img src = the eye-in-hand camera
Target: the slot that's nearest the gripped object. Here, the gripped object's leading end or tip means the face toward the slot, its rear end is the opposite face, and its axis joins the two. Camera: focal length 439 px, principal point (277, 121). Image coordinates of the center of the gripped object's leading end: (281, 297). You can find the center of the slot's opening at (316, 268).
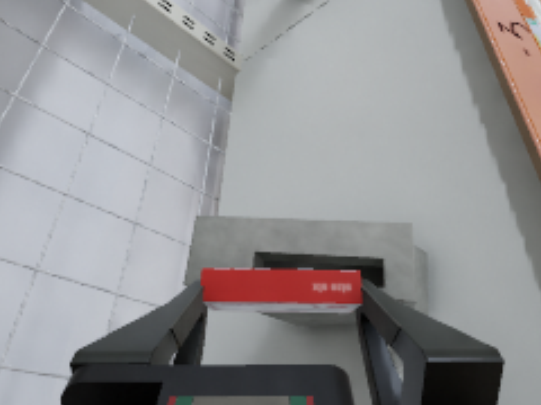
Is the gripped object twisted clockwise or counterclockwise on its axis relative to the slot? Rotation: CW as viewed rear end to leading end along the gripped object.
Counterclockwise
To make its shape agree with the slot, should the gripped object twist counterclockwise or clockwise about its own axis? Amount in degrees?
4 deg clockwise
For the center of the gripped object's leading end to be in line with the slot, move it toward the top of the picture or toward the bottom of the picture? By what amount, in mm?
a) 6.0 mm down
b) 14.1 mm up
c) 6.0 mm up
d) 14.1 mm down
b
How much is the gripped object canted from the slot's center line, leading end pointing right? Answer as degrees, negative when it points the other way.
-11
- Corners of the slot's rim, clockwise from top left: (254, 251), (384, 258), (384, 287), (251, 278)
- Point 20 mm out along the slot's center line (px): (311, 260)
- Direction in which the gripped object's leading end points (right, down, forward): [0.01, 0.48, 0.88]
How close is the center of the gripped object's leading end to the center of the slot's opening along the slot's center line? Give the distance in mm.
Unclear from nearly end-on: about 3 to 27 mm. A side view would help.
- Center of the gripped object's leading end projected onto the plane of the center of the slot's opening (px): (283, 299)
